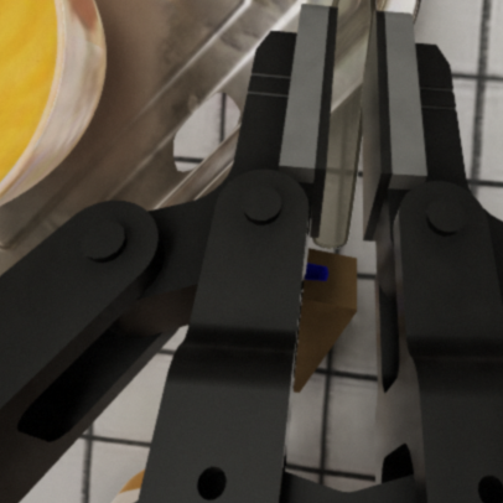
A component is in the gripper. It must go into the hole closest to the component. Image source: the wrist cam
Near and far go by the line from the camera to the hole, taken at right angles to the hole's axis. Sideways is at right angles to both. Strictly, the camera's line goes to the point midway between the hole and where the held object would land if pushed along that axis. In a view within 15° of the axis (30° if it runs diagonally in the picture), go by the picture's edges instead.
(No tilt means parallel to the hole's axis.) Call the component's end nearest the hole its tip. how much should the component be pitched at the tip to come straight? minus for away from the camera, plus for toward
+7°
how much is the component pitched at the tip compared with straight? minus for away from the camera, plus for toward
-7°
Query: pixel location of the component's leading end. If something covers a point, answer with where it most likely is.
(329, 248)
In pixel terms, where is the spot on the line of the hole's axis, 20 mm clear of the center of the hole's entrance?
(324, 227)
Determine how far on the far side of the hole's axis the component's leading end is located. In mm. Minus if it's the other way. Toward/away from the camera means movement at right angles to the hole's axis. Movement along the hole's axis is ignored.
10.4
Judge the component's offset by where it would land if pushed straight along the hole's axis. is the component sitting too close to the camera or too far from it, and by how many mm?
too far from the camera, 10.4 mm
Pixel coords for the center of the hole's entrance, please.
(302, 270)
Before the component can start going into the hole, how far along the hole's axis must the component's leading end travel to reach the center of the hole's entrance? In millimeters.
0.7 mm
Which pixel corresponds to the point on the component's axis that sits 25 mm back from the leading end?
(334, 192)
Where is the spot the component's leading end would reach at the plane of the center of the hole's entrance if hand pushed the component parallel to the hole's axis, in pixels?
(328, 249)
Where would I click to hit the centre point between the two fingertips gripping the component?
(350, 69)
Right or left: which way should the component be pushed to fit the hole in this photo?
It should be pushed to the left.
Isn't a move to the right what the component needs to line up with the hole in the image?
No
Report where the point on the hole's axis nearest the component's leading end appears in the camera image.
(303, 268)
